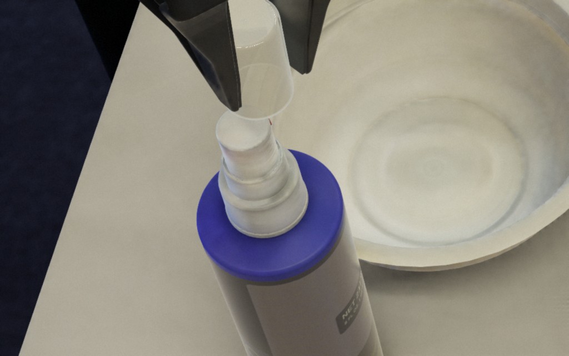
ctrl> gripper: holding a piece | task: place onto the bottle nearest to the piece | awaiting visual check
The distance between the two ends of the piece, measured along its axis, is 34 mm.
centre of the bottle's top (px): (242, 126)
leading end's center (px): (258, 91)
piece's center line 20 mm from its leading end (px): (249, 50)
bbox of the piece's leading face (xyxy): [222, 63, 294, 120]
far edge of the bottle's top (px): (235, 105)
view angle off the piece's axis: 38 degrees
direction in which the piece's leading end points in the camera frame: [0.12, 0.57, 0.82]
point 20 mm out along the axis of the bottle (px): (230, 89)
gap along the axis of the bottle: 12.6 mm
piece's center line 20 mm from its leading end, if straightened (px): (246, 52)
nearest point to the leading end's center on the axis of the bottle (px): (234, 103)
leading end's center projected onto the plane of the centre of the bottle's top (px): (265, 114)
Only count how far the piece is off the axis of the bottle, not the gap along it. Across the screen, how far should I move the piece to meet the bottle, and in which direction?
8.0 mm to the left
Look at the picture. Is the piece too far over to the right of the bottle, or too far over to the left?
right
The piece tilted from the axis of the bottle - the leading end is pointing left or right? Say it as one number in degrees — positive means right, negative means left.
-3
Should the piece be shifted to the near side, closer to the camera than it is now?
Yes
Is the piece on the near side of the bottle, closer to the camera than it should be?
No
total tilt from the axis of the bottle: 4 degrees
